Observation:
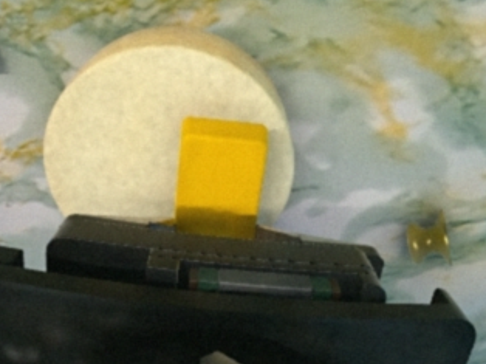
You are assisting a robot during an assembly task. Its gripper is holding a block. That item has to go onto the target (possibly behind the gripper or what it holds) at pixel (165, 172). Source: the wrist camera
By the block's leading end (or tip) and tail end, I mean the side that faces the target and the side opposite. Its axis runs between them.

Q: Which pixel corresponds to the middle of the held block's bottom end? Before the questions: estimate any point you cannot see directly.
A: (212, 233)
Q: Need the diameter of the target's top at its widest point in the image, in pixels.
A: 253 px
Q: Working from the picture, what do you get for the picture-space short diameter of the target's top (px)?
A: 223 px
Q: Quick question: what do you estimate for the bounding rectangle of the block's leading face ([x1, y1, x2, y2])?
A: [166, 114, 268, 326]
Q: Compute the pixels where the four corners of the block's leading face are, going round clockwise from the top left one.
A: (182, 114), (268, 123), (236, 326), (166, 320)
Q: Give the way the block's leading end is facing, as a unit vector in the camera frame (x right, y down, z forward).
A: [-0.03, -0.35, 0.94]
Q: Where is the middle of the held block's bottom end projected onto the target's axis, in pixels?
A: (161, 191)
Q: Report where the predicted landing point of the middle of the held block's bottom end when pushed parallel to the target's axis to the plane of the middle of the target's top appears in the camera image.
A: (212, 213)
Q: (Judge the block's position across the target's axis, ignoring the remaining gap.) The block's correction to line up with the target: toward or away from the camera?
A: Toward
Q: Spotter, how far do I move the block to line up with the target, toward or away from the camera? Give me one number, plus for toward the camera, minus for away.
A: +15.8 mm
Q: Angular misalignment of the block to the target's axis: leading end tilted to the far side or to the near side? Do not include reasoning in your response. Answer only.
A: Far side
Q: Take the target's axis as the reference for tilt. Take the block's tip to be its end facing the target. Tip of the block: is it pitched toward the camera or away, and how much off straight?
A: Away, 3°
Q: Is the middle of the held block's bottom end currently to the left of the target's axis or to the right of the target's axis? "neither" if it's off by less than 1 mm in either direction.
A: Right
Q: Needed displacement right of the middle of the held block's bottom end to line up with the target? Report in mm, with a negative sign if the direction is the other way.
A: -20.8
